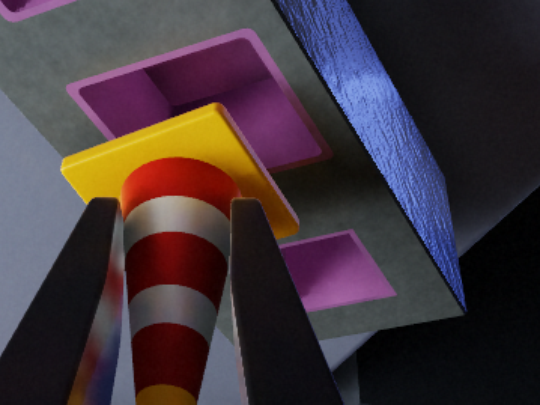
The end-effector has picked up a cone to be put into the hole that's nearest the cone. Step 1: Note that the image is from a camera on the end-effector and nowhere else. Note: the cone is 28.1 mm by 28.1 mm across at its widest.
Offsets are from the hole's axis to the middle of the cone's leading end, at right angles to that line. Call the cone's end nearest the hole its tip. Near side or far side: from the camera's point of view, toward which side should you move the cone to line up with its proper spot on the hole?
Near side
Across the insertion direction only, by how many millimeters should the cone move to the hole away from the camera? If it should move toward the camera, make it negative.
-7.5 mm
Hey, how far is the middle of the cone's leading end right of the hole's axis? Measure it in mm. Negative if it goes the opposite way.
-2.3
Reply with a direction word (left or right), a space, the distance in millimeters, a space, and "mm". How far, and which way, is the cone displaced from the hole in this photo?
left 2.3 mm
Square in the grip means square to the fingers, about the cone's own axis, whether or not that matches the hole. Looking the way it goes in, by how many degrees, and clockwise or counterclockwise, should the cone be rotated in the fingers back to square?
It should be rotated 25° clockwise back to square.
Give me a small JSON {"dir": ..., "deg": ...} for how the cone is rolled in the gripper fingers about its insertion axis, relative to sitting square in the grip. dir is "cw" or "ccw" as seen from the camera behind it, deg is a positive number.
{"dir": "ccw", "deg": 25}
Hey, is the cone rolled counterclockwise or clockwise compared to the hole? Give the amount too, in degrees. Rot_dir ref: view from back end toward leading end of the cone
Counterclockwise, 1°
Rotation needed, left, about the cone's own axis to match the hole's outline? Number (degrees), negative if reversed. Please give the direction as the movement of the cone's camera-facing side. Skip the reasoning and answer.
-1
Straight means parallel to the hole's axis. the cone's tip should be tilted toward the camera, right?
yes
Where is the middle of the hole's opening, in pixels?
(201, 122)
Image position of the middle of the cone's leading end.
(181, 189)
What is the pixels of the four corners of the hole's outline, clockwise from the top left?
(75, 89), (246, 35), (323, 154), (163, 194)
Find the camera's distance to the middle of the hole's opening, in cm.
15.6 cm
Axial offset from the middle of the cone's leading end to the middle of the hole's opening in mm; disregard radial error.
7.7 mm
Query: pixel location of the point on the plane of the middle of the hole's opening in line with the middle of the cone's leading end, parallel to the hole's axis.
(184, 150)
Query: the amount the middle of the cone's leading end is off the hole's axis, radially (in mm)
7.8 mm
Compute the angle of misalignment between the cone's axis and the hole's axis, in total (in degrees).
8°
